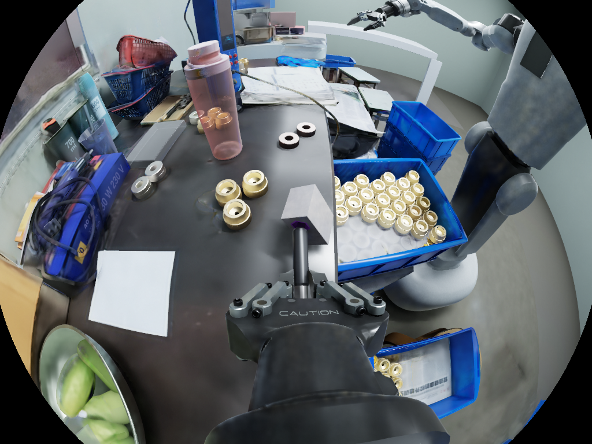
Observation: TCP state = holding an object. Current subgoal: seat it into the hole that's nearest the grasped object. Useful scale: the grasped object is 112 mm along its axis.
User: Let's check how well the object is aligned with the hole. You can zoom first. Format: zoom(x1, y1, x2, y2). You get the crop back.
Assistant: zoom(260, 180, 360, 280)
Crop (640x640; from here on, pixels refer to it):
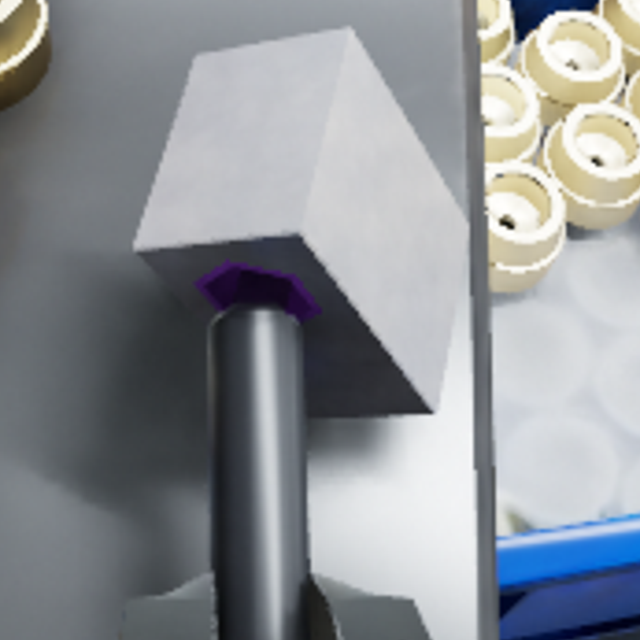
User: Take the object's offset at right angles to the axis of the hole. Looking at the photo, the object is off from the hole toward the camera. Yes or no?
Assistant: No
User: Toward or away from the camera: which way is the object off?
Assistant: Away from the camera
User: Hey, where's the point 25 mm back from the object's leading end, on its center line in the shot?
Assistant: [257, 448]
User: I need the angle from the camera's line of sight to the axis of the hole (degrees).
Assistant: 60
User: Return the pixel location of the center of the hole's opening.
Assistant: [257, 297]
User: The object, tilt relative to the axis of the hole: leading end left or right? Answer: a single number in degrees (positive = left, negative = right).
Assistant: 15
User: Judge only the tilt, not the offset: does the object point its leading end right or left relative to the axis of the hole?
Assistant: left
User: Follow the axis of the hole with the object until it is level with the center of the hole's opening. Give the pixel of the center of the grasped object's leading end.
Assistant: [257, 303]
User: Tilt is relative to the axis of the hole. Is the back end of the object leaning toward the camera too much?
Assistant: No
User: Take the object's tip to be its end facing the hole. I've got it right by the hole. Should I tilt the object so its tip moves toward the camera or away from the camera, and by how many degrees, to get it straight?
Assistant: Tip away from the camera, 4°
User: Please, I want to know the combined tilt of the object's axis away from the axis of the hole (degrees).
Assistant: 15
